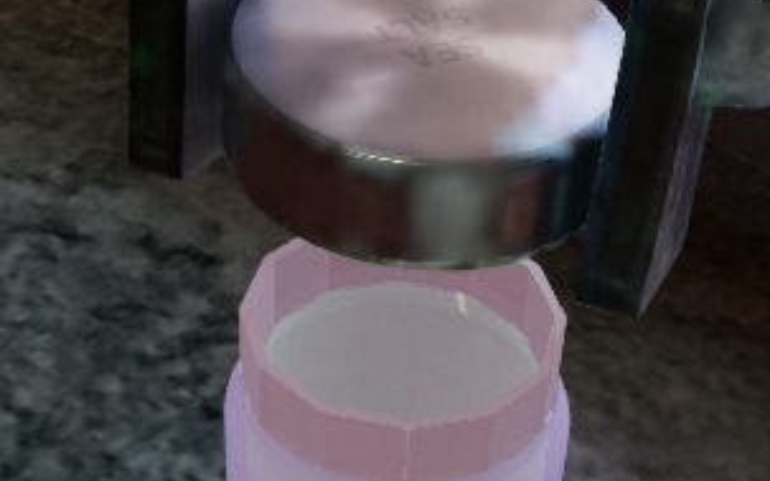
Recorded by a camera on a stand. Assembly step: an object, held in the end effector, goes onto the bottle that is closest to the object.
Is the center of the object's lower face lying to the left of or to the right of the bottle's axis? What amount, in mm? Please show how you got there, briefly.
Bottom at (425, 145), bottle at (405, 313)
Gap along the axis ≈ 21.4 mm
Pushed straight on, it lands at (415, 289)
Its miss has a component of 8.9 px right
Scale that way ≈ 8.38 px/mm
Offset = 8.9 / 8.38 = 1.1 mm
Answer: right, 1.1 mm
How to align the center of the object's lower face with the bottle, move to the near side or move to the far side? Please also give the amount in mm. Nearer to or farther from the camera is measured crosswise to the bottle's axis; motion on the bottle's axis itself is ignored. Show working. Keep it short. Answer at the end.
Bottom at (425, 145), bottle at (405, 313)
Gap along the axis ≈ 21.4 mm
Pushed straight on, it lands at (415, 289)
Its miss has a component of 24.6 px to the far side
Scale that way ≈ 5.5 px/mm
Offset = 24.6 / 5.5 = 4.5 mm
Answer: near side, 4.5 mm
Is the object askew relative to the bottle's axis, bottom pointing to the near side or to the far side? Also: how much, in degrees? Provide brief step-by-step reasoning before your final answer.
If it were straight, the object would be seen about 54° from end-on
It's seen about 54° from end-on
Its back end leans 54 - 54 = 0°
Answer: 0°
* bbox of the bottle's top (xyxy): [243, 214, 564, 426]
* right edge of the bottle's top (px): (565, 324)
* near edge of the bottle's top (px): (397, 427)
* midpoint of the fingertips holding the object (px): (408, 227)
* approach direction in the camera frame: [-0.12, 0.70, 0.70]
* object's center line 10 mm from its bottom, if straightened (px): (429, 70)
